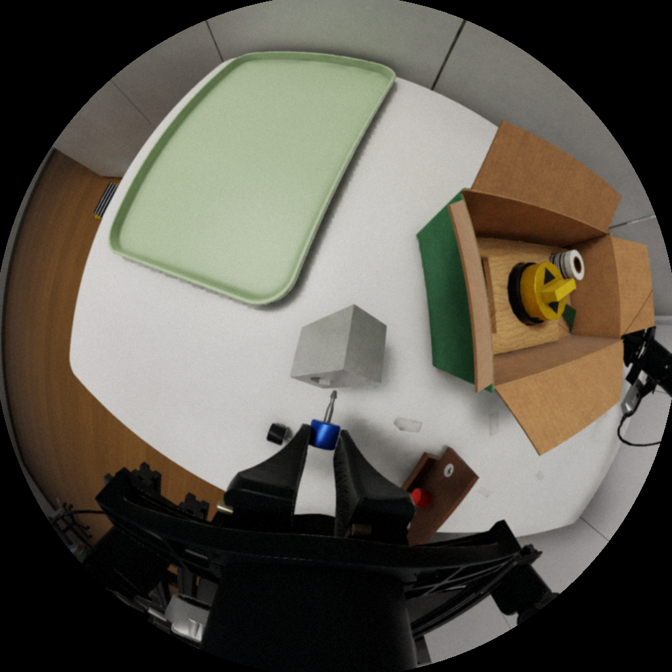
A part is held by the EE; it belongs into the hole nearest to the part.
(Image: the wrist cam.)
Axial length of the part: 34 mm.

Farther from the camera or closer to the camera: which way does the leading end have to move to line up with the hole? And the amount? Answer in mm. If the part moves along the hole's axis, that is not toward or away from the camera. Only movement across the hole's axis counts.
Unclear from this view: somewhere between 11.0 mm closer and 1.0 mm farther. I'd look again from closer, or from another side.

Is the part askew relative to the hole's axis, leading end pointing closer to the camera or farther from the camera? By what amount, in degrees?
Closer, 6°

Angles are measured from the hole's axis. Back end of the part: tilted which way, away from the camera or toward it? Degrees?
Away from the camera, 6°

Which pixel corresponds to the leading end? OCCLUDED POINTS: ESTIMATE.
(335, 390)

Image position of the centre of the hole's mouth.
(324, 381)

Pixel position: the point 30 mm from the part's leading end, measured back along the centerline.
(322, 439)

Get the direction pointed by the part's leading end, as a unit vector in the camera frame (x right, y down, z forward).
[0.25, -0.92, 0.30]

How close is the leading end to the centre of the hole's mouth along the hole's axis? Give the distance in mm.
3.4 mm

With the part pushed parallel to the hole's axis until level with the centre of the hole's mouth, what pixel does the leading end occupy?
(336, 385)

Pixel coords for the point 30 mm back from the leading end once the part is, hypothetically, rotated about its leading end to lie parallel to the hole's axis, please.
(326, 440)
